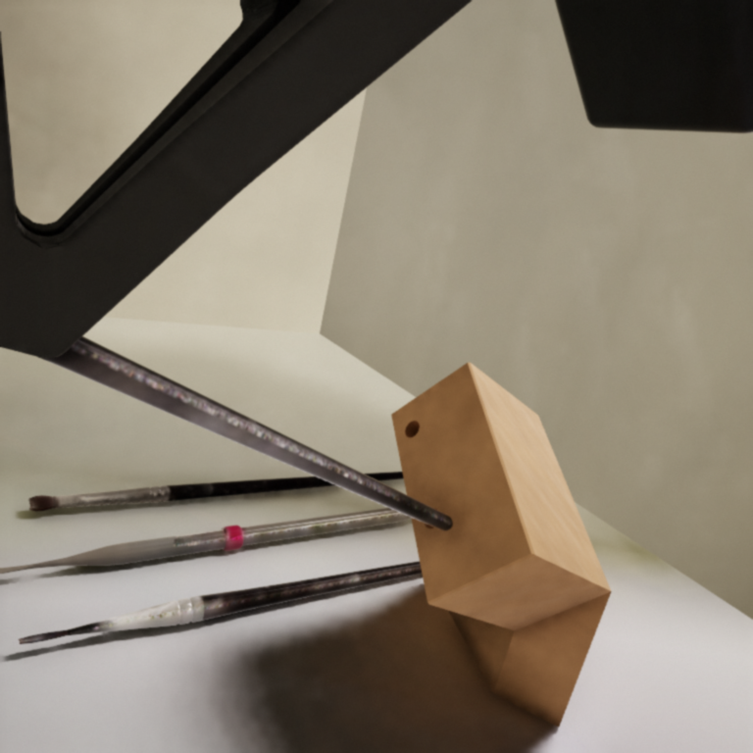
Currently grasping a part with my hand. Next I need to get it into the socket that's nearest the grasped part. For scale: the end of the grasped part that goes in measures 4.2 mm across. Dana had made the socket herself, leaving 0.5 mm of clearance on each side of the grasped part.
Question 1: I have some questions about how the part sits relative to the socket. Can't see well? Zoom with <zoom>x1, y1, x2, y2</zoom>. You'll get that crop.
<zoom>330, 440, 500, 610</zoom>
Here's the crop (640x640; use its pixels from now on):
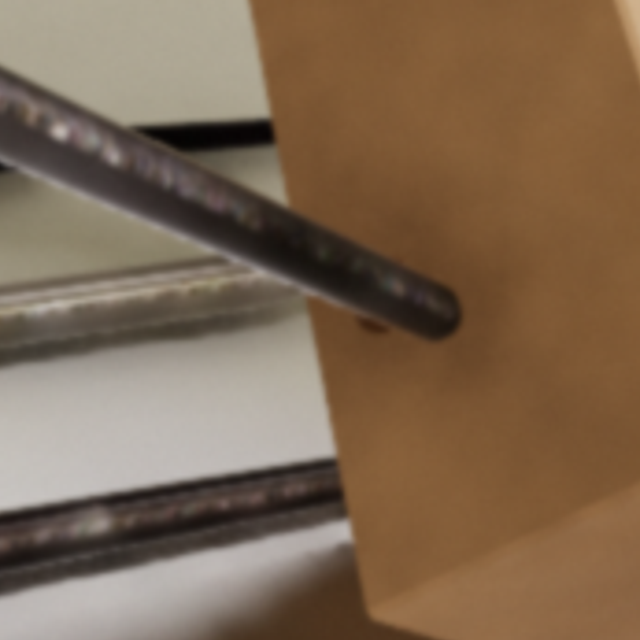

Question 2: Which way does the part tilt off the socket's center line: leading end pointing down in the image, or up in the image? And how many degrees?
0 degrees
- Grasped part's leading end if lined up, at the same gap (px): (373, 290)
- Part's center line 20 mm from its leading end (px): (247, 226)

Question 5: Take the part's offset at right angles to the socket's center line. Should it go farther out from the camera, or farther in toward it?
Farther out from the camera, 6.8 mm.
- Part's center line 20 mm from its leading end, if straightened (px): (242, 224)
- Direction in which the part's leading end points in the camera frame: [0.66, 0.43, 0.62]
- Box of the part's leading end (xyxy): [425, 291, 472, 347]
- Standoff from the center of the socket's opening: 1.0 mm
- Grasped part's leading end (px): (448, 319)
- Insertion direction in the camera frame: [0.67, 0.43, 0.60]
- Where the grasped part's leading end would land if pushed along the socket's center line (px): (458, 323)
